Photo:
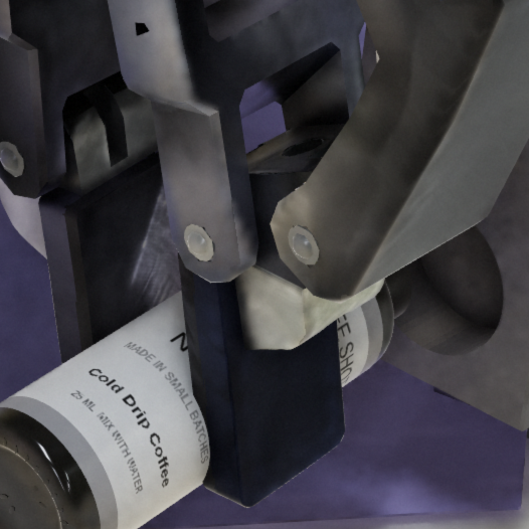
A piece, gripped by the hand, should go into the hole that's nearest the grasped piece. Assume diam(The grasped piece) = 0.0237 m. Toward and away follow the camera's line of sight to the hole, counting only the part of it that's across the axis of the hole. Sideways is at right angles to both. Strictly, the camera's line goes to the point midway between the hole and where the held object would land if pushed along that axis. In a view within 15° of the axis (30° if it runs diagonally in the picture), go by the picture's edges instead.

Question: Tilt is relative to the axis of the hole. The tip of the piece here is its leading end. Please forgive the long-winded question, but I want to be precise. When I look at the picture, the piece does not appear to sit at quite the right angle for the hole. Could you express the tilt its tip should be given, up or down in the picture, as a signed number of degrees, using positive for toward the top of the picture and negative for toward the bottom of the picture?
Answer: -5°
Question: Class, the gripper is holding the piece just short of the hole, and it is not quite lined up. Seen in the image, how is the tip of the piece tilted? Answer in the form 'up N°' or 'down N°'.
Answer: up 5°
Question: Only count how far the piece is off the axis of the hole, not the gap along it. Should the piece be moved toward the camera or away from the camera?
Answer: toward the camera
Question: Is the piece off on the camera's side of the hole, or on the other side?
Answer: the other side
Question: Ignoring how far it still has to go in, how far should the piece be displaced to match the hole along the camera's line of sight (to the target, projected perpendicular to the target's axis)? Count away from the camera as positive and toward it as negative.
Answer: -3 mm
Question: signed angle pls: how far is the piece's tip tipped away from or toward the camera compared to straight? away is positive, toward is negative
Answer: -7°
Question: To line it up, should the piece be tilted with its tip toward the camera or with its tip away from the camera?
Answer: Tilt it 7° with its tip away from the camera.
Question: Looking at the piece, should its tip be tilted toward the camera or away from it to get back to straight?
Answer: away
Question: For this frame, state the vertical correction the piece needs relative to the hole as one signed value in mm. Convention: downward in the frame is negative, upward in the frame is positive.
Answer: -5 mm
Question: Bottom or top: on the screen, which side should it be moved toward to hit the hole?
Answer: bottom
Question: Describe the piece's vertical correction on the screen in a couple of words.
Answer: Move it down
